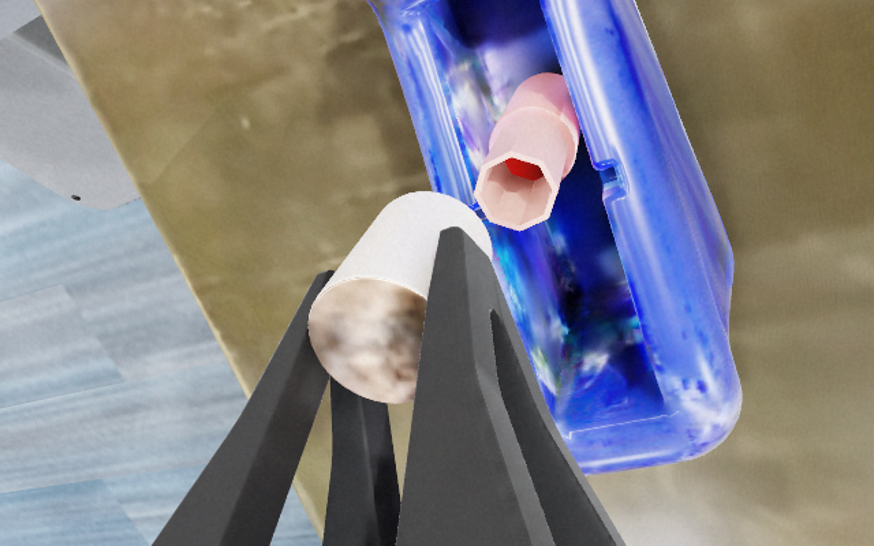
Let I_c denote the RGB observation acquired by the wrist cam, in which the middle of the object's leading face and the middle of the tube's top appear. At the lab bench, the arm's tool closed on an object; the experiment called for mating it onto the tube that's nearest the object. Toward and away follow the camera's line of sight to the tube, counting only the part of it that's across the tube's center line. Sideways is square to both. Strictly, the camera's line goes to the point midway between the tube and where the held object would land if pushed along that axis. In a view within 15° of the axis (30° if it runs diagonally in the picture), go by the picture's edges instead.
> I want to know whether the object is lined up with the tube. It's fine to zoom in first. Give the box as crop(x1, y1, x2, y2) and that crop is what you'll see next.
crop(360, 20, 680, 340)
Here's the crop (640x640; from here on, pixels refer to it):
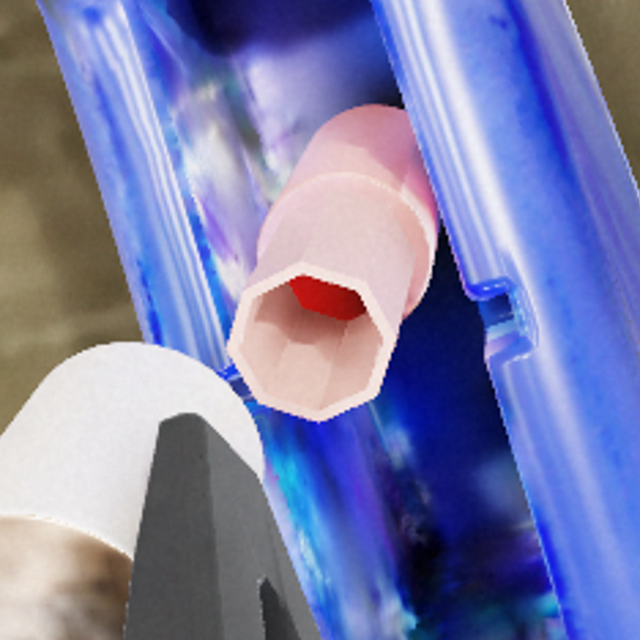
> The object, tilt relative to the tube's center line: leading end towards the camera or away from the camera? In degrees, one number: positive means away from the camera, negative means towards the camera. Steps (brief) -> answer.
Leading end at [143, 454]
30 mm back along its center line: [58, 611]
If it were straight, that would be at [58, 605]
The difference has a component of 5.3 px away from the camera
At about 9.26 px/mm, that's 5.3 / 9.26 = 0.6 mm
Its back end leans asin(0.6 / 30) = 1° that way, so its leading end points towards the camera
So: -1
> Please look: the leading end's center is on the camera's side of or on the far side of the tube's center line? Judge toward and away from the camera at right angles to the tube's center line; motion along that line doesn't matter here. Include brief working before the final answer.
Leading end at [143, 454], tube at [309, 344]
Gap along the axis ≈ 31.1 mm
Pushed straight on, it lands at [204, 346]
Its miss has a component of 47.2 px away from the camera
Scale that way ≈ 7.5 px/mm
Offset = 47.2 / 7.5 = 6.3 mm
So: Far side
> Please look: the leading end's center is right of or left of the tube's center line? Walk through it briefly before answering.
Leading end at [143, 454], tube at [309, 344]
Gap along the axis ≈ 31.1 mm
Pushed straight on, it lands at [204, 346]
Its miss has a component of 94.2 px left
Scale that way ≈ 8.11 px/mm
Offset = 94.2 / 8.11 = 11.6 mm
So: Left
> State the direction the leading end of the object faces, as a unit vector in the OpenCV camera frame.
[0.24, -0.48, 0.84]
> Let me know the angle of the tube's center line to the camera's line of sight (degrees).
23
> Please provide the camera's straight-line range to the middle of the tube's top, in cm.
16.9 cm
